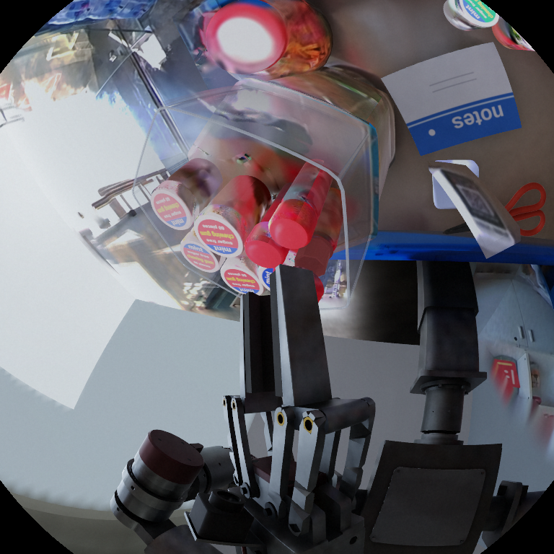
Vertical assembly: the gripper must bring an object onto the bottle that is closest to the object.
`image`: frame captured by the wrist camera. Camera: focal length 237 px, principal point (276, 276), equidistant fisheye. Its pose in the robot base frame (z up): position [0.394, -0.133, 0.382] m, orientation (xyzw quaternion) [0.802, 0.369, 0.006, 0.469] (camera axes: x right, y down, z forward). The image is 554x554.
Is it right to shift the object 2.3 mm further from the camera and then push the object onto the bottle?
Not yet. Swing the object's rear end 11 deg to the right and 7 deg further from the camera, pivoting on its leading end. Then make that move, and push it straight on.

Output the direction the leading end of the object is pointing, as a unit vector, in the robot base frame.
[0.23, 0.01, -0.97]

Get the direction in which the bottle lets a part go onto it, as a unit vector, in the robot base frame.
[0.00, 0.00, -1.00]

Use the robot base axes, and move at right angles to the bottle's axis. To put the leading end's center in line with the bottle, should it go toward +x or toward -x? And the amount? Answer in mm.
+x, 1.4 mm

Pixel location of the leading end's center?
(303, 284)

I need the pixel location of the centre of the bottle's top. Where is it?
(309, 266)

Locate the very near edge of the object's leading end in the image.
(309, 269)

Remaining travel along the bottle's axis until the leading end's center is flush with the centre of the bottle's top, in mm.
17.1 mm

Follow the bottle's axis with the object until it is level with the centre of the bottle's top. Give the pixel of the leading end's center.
(310, 264)

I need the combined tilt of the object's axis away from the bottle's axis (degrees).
13 deg
